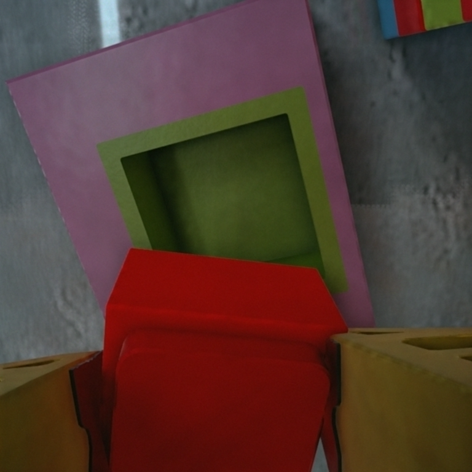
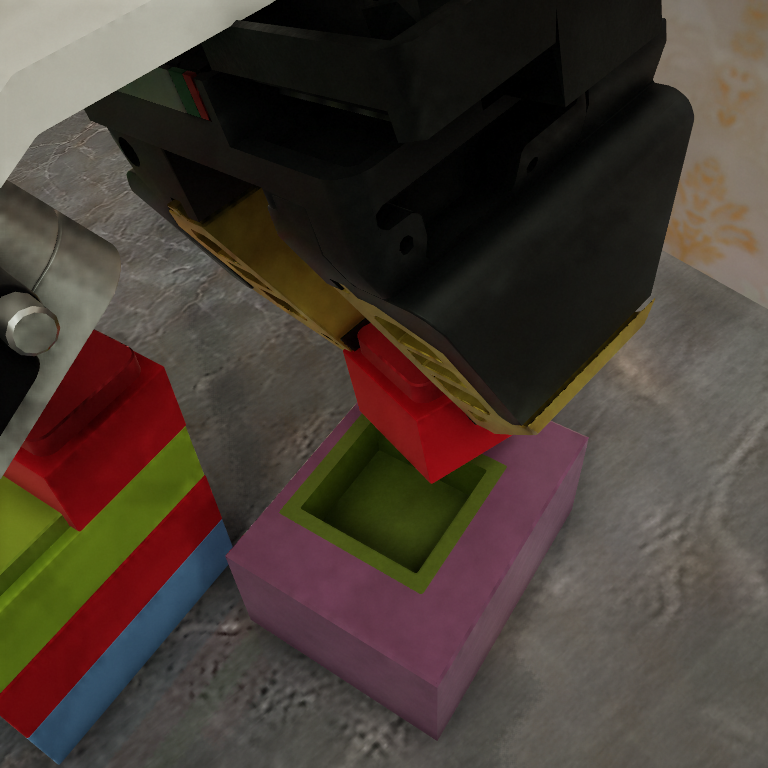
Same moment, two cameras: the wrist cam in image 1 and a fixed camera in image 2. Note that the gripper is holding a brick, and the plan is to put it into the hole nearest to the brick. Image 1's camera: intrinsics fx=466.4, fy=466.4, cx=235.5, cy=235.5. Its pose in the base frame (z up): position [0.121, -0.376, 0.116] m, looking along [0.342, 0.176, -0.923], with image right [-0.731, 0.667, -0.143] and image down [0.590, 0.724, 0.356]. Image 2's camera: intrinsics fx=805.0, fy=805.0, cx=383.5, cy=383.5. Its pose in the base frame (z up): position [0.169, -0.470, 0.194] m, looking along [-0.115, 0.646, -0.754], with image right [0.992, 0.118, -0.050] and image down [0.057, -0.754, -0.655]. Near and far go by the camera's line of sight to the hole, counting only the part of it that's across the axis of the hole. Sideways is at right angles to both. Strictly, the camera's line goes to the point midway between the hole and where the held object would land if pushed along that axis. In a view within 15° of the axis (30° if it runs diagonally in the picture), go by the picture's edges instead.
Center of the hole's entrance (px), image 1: (224, 219)
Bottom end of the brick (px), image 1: (213, 339)
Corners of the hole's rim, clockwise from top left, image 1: (119, 158), (287, 112), (326, 278), (173, 306)
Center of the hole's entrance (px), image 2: (394, 489)
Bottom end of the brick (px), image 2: (449, 412)
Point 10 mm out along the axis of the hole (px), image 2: (392, 464)
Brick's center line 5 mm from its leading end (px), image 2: (446, 397)
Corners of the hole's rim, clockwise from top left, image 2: (375, 416), (487, 470), (416, 574), (299, 508)
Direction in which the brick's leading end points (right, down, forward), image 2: [0.19, 0.75, 0.64]
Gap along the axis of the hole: 14 mm
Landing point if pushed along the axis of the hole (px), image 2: (448, 447)
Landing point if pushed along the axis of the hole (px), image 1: (225, 301)

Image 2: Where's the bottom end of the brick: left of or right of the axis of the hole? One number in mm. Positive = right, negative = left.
13

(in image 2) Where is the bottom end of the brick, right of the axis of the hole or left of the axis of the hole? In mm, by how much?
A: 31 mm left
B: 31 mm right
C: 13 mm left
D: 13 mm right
D

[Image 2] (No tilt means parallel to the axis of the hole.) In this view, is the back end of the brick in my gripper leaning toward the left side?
Yes

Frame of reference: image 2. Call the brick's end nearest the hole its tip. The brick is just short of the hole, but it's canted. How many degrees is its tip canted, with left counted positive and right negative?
-8.0°

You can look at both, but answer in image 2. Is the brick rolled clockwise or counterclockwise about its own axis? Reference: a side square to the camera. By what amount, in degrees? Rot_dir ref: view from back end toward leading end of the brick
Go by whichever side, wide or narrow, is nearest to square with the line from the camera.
27.8 degrees counterclockwise

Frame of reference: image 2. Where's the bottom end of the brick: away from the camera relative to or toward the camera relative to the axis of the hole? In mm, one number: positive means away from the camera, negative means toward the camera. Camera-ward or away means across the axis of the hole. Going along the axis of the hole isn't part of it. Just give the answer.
12

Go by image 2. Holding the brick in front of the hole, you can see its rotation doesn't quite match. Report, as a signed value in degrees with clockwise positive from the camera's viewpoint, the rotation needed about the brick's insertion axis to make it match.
-24.2 degrees

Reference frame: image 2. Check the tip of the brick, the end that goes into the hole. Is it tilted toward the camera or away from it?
Toward the camera

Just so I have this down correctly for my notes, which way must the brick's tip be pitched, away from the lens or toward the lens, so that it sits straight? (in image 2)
Away

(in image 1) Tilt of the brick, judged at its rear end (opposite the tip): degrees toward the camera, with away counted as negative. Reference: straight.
4.6°
